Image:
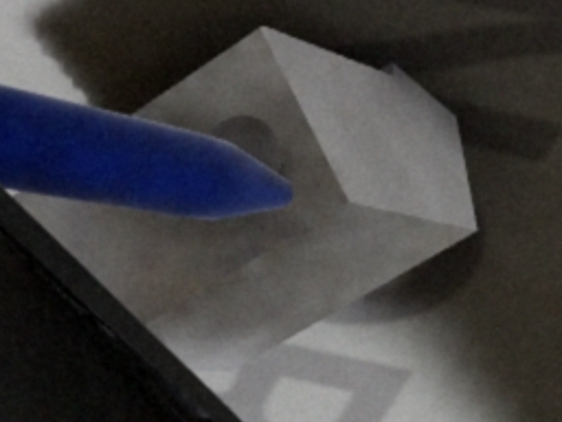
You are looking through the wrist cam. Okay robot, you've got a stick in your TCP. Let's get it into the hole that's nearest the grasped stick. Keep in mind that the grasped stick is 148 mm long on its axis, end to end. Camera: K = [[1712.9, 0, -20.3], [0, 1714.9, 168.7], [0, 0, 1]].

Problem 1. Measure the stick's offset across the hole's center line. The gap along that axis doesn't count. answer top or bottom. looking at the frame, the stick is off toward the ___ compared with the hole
bottom
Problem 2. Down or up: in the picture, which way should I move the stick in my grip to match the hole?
up
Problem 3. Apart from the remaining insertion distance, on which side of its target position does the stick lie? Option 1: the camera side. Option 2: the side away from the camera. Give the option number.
1
